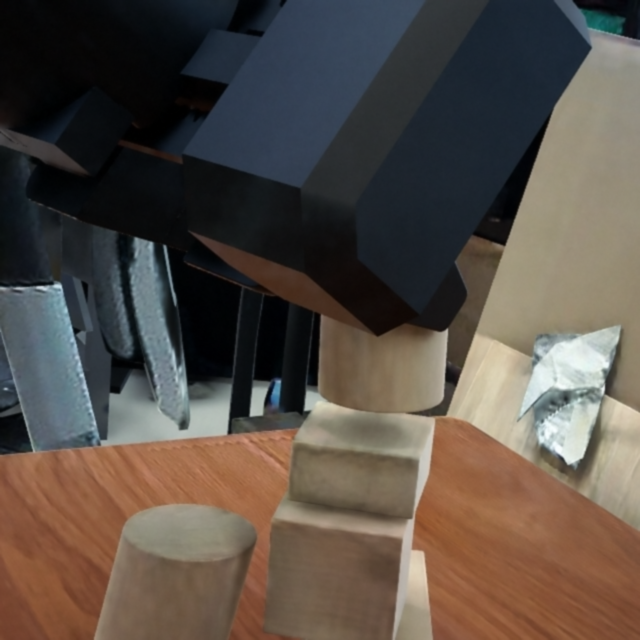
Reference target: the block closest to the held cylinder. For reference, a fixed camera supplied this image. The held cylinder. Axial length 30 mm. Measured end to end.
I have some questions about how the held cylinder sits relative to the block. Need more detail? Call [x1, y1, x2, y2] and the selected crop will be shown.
[260, 220, 550, 510]
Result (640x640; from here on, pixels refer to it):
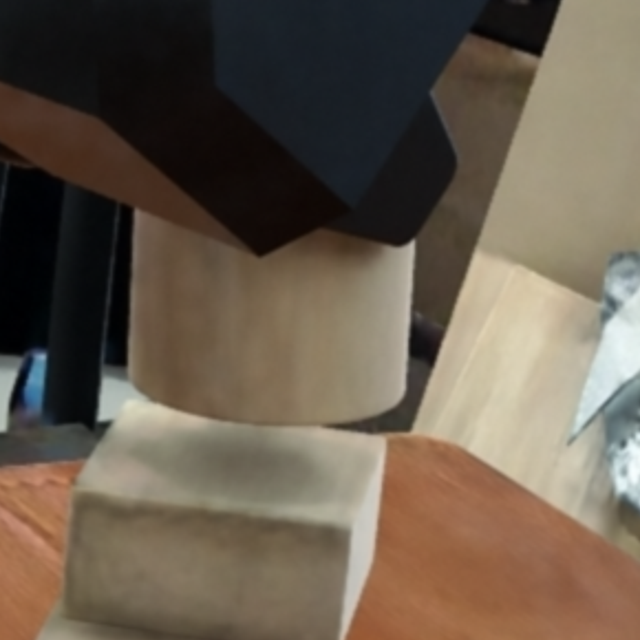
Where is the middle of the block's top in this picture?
(234, 458)
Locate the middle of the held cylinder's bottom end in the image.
(265, 384)
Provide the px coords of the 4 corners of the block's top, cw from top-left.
(125, 396), (388, 435), (353, 526), (68, 484)
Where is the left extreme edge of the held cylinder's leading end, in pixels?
(127, 375)
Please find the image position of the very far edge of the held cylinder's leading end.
(269, 345)
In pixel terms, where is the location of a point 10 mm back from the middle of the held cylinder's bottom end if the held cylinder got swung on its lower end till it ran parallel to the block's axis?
(275, 293)
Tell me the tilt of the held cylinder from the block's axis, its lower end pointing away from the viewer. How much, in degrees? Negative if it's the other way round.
-1
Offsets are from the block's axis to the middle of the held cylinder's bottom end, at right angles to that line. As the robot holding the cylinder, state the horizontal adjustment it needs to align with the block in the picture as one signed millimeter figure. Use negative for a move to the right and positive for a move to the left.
+2.5 mm
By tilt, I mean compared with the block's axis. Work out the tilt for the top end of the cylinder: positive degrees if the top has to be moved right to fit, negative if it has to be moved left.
+2°
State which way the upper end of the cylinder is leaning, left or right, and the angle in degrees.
Left, 2 degrees
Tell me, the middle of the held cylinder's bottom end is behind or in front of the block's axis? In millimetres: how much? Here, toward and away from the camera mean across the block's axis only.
Behind, 0.8 mm
